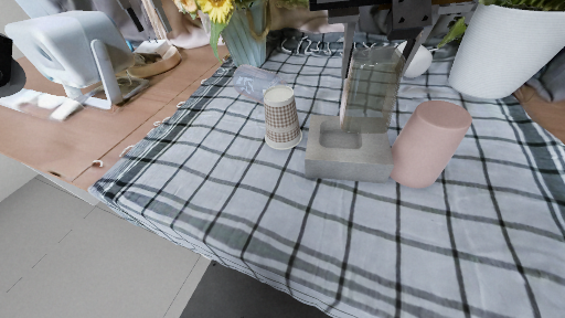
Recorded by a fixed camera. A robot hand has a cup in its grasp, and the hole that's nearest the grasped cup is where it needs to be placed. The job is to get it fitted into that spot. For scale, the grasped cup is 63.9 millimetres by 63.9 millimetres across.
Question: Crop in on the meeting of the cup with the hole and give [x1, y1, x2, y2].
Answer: [310, 40, 480, 210]
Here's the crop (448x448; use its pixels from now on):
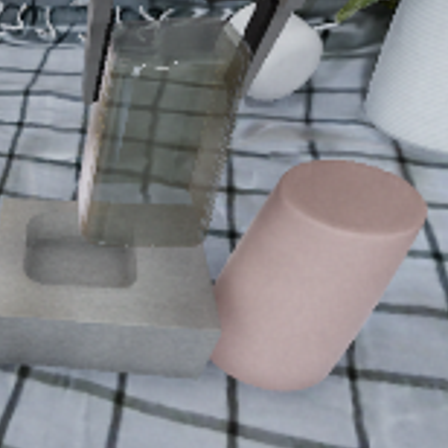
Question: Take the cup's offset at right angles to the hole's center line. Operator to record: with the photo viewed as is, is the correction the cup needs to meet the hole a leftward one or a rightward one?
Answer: Leftward
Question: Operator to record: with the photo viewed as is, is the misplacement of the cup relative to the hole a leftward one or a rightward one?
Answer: Rightward
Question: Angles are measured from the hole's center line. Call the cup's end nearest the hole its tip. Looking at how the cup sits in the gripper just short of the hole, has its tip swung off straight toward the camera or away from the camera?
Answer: Its tip has swung 5.1° toward the camera.
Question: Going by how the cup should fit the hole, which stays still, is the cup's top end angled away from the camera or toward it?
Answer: The top end is angled 5.1 degrees away from the camera.
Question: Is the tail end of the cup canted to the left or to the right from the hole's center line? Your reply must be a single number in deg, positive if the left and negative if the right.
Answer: 1.9
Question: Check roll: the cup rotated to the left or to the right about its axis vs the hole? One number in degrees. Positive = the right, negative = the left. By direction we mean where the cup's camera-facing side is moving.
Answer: 1.3
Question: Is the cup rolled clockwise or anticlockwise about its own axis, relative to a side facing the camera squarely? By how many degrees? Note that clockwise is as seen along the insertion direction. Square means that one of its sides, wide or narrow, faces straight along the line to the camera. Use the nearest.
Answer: 12.3 degrees anticlockwise
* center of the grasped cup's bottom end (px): (137, 212)
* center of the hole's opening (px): (79, 247)
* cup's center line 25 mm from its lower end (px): (145, 172)
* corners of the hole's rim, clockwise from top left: (28, 211), (131, 215), (139, 290), (22, 282)
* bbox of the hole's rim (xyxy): [22, 211, 139, 290]
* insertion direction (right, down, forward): [0.09, 0.65, 0.76]
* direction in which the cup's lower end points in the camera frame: [0.09, 0.72, 0.69]
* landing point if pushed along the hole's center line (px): (127, 251)
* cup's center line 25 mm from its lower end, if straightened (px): (147, 175)
